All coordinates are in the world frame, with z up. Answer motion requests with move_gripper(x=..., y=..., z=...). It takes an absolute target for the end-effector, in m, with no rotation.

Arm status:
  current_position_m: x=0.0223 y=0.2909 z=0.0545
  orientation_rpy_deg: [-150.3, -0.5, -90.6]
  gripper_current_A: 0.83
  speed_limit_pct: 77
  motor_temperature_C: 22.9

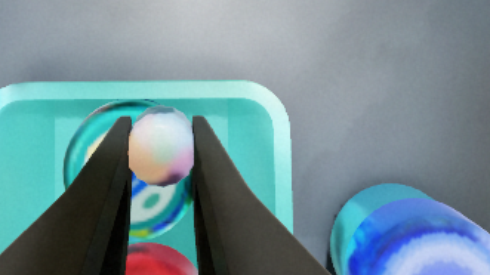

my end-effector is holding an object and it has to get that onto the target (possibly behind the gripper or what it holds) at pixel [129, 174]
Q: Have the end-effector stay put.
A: move_gripper(x=0.0223, y=0.2909, z=0.0545)
